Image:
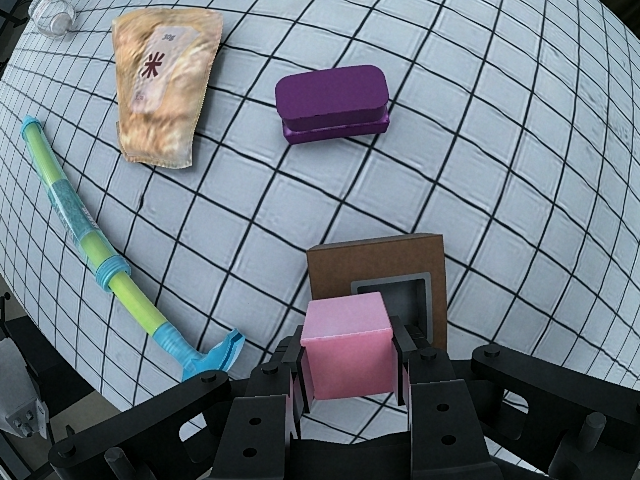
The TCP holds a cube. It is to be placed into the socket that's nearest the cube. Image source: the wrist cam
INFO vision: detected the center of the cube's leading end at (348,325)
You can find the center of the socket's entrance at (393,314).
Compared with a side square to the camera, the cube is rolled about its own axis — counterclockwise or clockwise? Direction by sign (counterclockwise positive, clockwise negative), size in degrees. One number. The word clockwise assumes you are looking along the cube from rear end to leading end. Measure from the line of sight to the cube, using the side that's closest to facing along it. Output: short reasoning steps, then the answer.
Across its leading end, its midline runs from (314,329) to (383,320)
Square to the camera, that would run from (314,327) to (383,322)
So it's rolled about 4° counterclockwise
Answer: 4
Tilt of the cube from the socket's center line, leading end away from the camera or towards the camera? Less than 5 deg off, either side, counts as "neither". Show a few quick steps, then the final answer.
If it were straight, the cube would be seen about 20° from end-on
It's seen about 32° from end-on
Its rear end leans 32 - 20 = 12° away from the camera, so its leading end points towards the camera
Answer: towards
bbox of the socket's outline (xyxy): [356, 278, 427, 348]
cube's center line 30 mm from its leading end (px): (350,365)
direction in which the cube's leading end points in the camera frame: [0.06, -0.24, 0.97]
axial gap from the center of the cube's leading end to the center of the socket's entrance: 6.1 mm
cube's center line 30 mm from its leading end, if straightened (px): (348,353)
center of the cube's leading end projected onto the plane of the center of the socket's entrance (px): (348,321)
